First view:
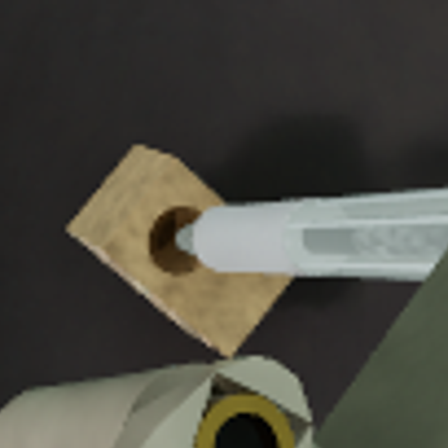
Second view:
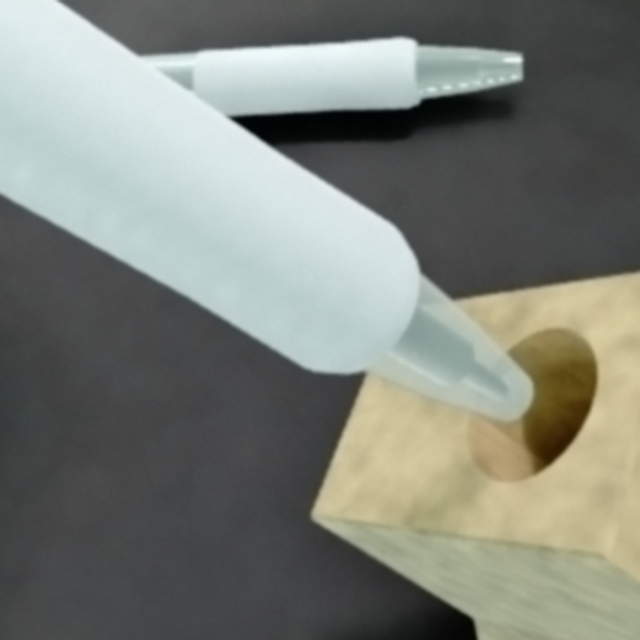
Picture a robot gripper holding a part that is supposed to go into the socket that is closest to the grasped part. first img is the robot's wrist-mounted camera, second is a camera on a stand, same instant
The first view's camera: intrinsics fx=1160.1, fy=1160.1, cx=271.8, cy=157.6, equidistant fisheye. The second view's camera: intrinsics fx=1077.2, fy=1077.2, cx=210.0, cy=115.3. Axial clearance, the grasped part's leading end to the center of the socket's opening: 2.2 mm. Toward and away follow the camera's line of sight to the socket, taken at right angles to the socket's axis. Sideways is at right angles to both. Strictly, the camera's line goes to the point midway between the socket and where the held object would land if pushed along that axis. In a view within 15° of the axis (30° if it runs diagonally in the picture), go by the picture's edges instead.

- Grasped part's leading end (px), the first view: (185, 239)
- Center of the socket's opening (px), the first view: (180, 240)
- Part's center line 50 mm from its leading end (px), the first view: (302, 237)
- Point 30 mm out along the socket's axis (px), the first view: (250, 274)
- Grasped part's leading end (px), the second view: (510, 395)
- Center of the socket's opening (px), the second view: (529, 402)
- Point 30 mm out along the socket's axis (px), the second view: (237, 198)
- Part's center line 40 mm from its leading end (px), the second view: (112, 149)
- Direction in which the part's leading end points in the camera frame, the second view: [0.75, 0.50, 0.44]
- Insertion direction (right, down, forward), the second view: [0.79, 0.56, 0.25]
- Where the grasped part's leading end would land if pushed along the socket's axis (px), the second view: (531, 409)
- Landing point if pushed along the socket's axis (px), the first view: (181, 236)
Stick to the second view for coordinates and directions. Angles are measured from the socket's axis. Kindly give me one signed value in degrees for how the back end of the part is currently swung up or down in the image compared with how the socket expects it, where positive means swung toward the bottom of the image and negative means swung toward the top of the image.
+2°
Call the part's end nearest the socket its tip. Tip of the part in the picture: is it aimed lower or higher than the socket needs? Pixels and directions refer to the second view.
higher
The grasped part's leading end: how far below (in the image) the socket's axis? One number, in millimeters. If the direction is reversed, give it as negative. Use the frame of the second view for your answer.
0.4
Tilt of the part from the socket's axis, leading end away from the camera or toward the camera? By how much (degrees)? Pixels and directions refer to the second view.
Away, 11°
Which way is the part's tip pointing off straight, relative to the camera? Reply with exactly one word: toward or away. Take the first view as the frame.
away
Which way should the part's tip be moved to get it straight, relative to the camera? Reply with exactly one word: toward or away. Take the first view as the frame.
toward
